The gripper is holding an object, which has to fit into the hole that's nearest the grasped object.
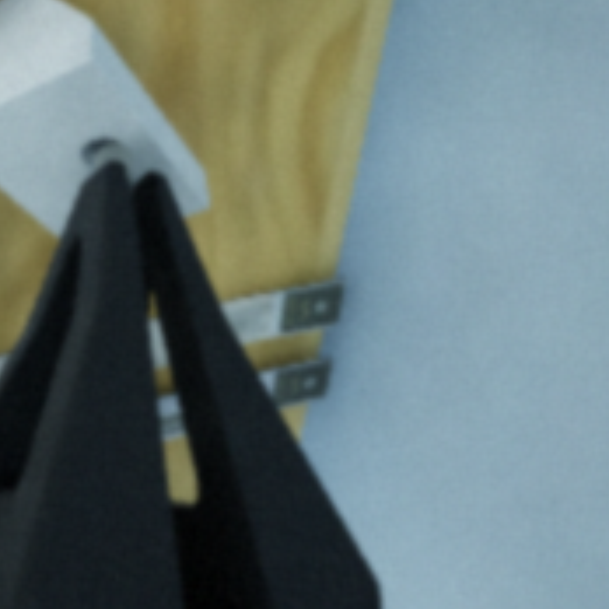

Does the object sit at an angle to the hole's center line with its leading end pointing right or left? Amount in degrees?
Hard to tell from this view: somewhere between 19.0° left and 10.0° right. I'd look again from closer, or from another side.

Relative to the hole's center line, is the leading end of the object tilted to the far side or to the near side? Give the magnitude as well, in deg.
Can't tell exactly from this view: somewhere between 4.0° to the far side and 33.0° to the far side. A closer look or another angle would help.

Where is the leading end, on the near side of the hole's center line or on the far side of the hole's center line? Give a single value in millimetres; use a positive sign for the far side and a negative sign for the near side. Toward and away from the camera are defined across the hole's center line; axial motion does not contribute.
-0.1
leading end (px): [114, 159]
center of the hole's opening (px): [104, 154]
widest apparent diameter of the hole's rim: 47 px
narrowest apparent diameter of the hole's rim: 31 px
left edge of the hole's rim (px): [80, 154]
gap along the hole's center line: 1.7 mm
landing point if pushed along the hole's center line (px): [114, 153]
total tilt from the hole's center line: 15.5°
